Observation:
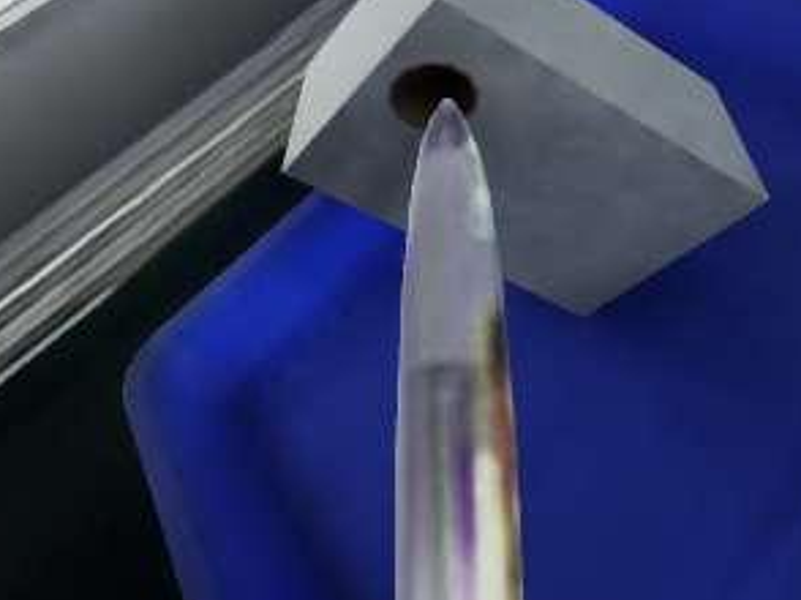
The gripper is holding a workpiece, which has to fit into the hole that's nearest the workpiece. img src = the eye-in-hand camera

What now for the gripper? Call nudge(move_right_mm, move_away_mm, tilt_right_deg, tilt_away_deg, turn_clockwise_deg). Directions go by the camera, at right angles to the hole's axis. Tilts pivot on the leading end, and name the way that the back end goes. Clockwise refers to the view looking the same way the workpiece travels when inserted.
nudge(-2.8, 1.7, 0, 5, 0)
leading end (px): (447, 101)
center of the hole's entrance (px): (433, 97)
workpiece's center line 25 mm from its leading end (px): (449, 191)
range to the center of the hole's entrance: 14.2 cm
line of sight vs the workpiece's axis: 37°
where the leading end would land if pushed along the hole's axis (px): (447, 90)
